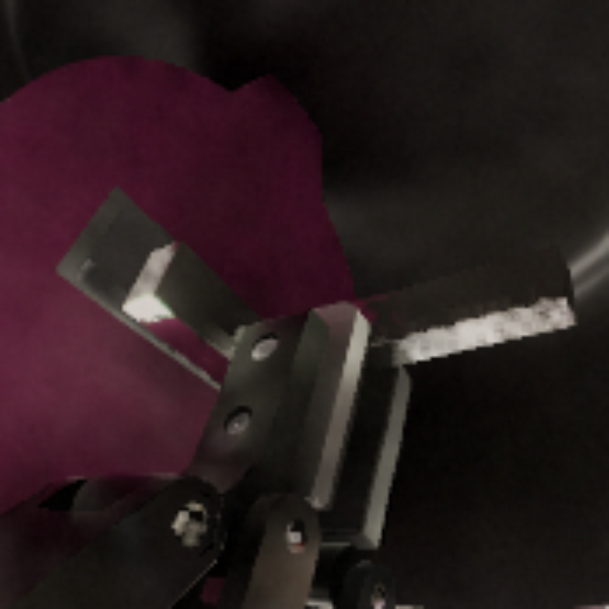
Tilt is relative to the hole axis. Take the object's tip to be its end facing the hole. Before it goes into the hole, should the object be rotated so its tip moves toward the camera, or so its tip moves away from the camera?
It should be rotated so its tip moves away from the camera.
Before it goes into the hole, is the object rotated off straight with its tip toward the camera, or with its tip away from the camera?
It's rotated with its tip toward the camera.
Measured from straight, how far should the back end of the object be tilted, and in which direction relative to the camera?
6°, toward the camera
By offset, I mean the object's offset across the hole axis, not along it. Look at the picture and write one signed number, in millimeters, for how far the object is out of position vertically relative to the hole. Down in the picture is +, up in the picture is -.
+7.4 mm
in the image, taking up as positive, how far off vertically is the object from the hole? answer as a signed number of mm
-7.4 mm
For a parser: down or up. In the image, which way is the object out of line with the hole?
down
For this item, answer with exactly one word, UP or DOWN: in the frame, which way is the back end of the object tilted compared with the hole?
UP
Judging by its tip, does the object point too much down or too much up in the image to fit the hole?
down
